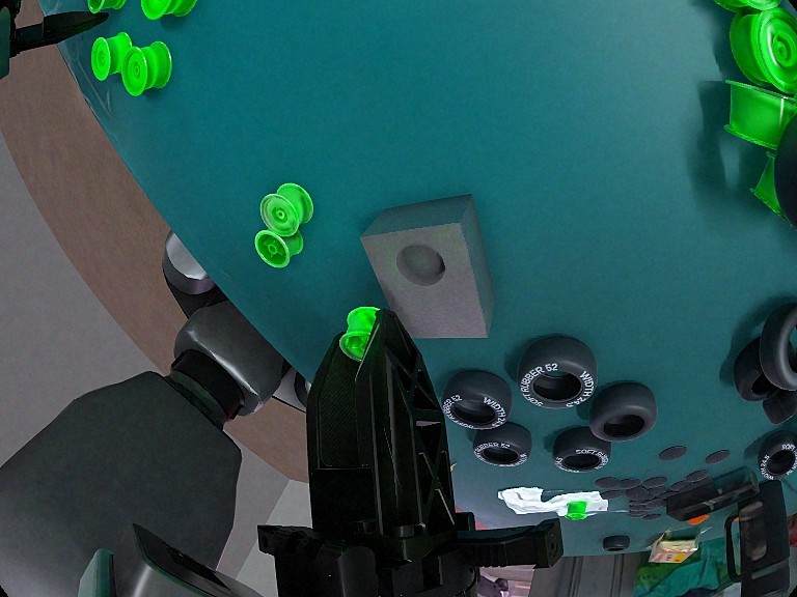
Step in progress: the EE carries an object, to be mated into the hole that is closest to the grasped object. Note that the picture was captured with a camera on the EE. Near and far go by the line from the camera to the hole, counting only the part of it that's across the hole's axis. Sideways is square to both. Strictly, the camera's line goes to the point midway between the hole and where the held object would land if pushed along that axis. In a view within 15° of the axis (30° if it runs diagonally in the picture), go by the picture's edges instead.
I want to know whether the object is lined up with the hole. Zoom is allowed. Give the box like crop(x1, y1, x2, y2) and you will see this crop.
crop(300, 200, 470, 370)
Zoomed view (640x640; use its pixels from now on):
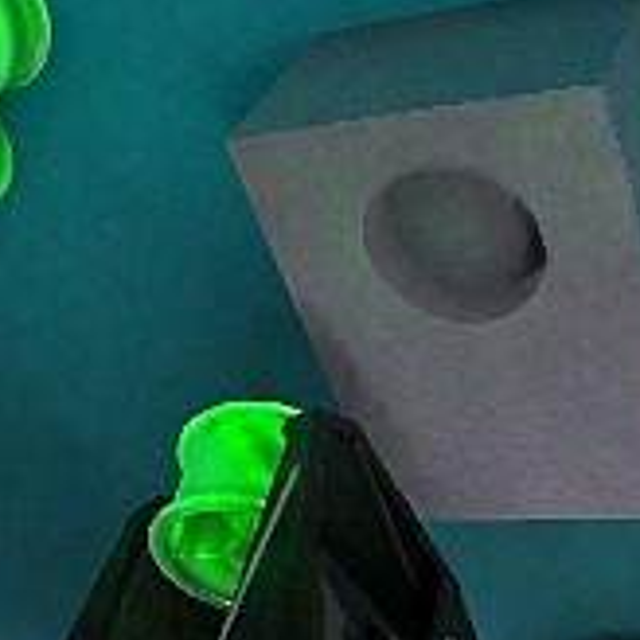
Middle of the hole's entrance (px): [452, 246]
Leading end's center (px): [274, 466]
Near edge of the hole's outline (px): [491, 177]
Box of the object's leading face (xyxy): [179, 399, 371, 526]
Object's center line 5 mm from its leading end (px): [264, 504]
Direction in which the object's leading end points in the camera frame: [0.15, -0.71, 0.68]
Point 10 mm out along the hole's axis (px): [426, 296]
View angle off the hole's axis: 38 degrees
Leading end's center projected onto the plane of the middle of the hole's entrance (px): [372, 293]
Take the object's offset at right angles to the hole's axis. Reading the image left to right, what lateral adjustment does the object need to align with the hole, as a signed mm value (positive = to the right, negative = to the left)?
+6 mm
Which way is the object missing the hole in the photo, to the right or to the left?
It's missing it to the left.
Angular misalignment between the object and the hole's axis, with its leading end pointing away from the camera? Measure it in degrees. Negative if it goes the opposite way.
-1
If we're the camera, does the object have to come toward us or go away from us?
toward us
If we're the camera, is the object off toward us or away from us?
away from us
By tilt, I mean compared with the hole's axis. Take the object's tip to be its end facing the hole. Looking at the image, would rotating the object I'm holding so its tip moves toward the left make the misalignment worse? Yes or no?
Yes
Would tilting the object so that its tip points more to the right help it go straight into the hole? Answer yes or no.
yes
